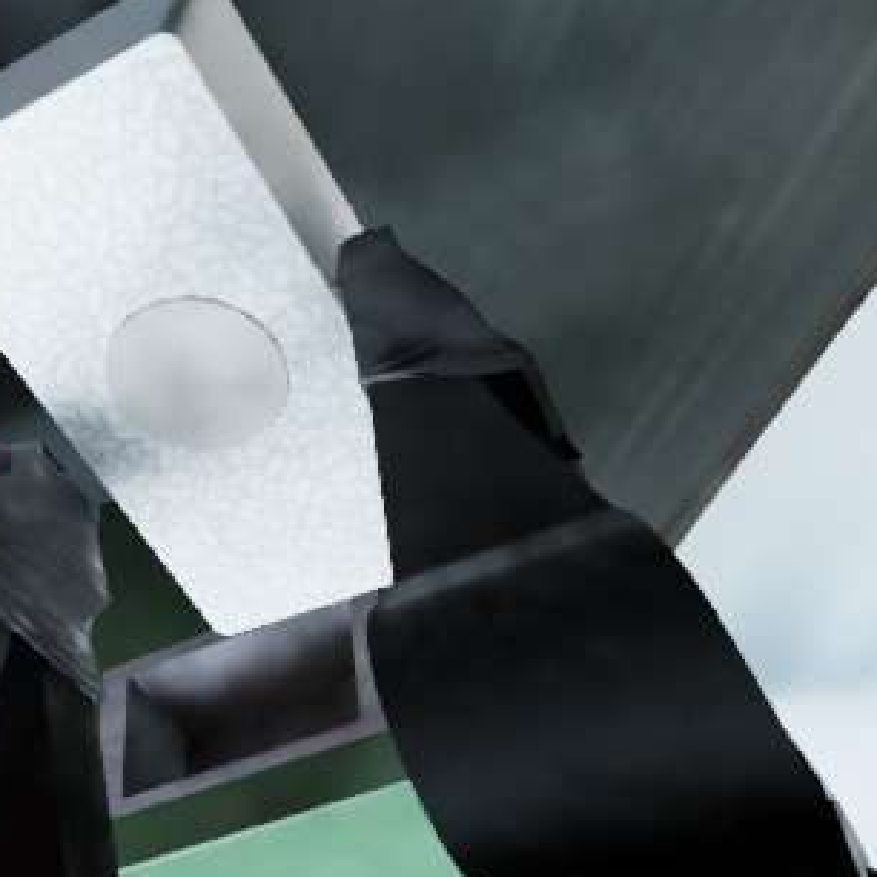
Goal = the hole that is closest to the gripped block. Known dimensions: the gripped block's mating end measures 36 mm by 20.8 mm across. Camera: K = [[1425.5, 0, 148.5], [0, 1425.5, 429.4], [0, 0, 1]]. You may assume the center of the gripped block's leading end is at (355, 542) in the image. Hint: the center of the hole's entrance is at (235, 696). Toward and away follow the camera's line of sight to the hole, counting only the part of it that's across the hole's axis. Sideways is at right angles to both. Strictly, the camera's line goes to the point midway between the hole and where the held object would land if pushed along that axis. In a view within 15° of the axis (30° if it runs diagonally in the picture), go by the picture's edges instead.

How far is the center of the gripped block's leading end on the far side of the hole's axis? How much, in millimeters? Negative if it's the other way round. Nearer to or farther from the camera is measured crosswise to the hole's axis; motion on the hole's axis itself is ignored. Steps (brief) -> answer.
Leading end at (355, 542), hole at (235, 696)
Gap along the axis ≈ 20.0 mm
Pushed straight in, it lands at (422, 633)
Its miss has a component of 70.4 px nearer to the camera
Scale that way ≈ 5.36 px/mm
Offset = 70.4 / 5.36 = 13.1 mm
=> -13.1
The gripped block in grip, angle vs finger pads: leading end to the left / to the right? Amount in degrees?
right, 1°
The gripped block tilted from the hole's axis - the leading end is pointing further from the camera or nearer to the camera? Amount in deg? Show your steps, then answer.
Leading end at (355, 542)
50 mm back along its center line: (141, 226)
If it were straight, that would be at (145, 258)
The difference has a component of 32.5 px further from the camera
At about 4.46 px/mm, that's 32.5 / 4.46 = 7.3 mm
Its rear end leans asin(7.3 / 50) = 8° that way, so its leading end points nearer to the camera
=> nearer, 8°
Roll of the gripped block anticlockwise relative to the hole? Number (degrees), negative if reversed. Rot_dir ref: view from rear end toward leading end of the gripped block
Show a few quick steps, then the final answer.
Across its leading end, its midline runs from (233, 584) to (489, 496)
Matched to the hole, that would run from (232, 592) to (488, 489)
So it's rolled about 5° clockwise
=> -5
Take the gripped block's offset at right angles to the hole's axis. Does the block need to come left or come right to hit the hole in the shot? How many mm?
Left, 25.1 mm
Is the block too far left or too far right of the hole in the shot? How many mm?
Right, 25.1 mm
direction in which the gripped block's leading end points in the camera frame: [0.53, 0.73, 0.43]
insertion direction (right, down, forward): [0.52, 0.64, 0.56]
